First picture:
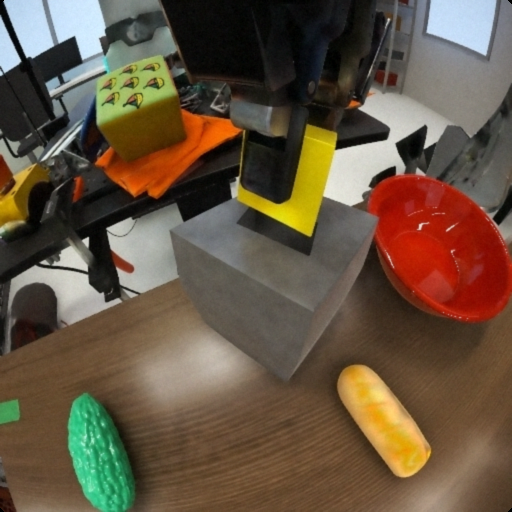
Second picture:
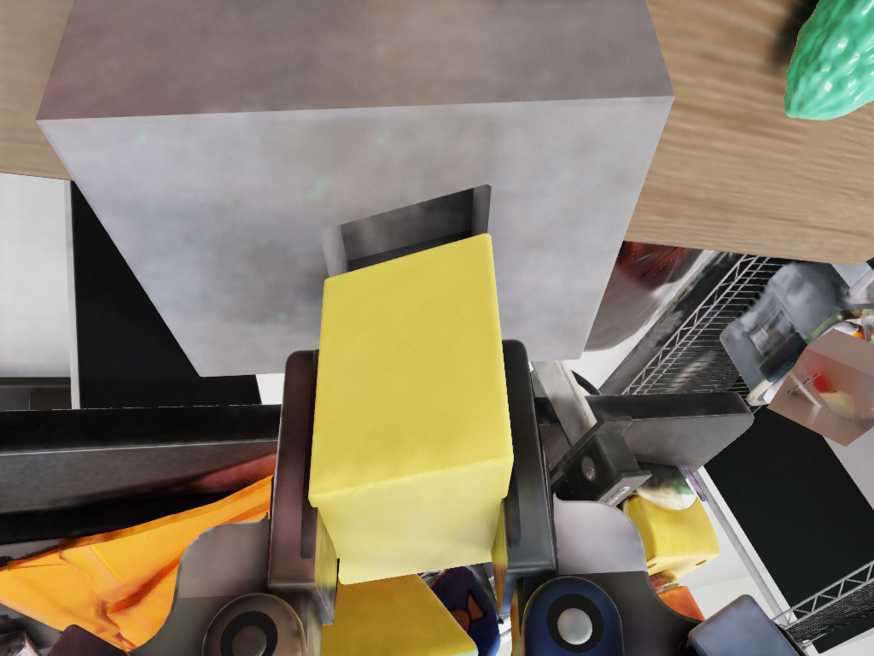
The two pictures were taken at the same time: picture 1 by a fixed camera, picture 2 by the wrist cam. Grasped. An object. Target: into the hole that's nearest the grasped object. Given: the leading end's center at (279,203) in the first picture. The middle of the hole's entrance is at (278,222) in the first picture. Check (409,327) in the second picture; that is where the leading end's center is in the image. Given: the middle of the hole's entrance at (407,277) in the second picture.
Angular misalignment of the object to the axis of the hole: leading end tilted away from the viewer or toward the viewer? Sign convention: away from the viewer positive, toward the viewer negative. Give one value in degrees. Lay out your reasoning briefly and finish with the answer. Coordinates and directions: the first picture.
If it were straight, the object would be seen about 64° from end-on
It's seen about 62° from end-on
Its tail end leans 64 - 62 = 2° toward the viewer, so its leading end points away from the viewer
So: 2

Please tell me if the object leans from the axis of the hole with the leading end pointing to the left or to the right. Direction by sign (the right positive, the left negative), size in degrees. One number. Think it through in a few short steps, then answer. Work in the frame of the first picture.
Leading end at (279,203)
10 mm back along its center line: (282,184)
If it were straight, that would be at (280,183)
The difference has a component of 1.8 px to the right
At about 2.2 px/mm, that's 1.8 / 2.2 = 0.8 mm
Its tail end leans asin(0.8 / 10) = 5° that way, so its leading end points to the left
So: -5
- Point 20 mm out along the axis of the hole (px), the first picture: (281,185)
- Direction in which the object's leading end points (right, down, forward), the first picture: [-0.11, 0.75, 0.66]
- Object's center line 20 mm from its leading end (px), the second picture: (412,427)
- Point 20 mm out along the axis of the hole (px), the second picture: (410,374)
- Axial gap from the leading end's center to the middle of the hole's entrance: 10.5 mm
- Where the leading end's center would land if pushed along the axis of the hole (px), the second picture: (407,279)
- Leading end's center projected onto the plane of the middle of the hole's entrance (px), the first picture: (277,222)

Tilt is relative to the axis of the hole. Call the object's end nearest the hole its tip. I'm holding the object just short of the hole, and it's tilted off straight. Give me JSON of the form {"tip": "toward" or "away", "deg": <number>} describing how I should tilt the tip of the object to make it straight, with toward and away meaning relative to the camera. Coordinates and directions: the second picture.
{"tip": "toward", "deg": 5}

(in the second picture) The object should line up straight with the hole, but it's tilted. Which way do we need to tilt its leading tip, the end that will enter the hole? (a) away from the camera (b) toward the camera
b
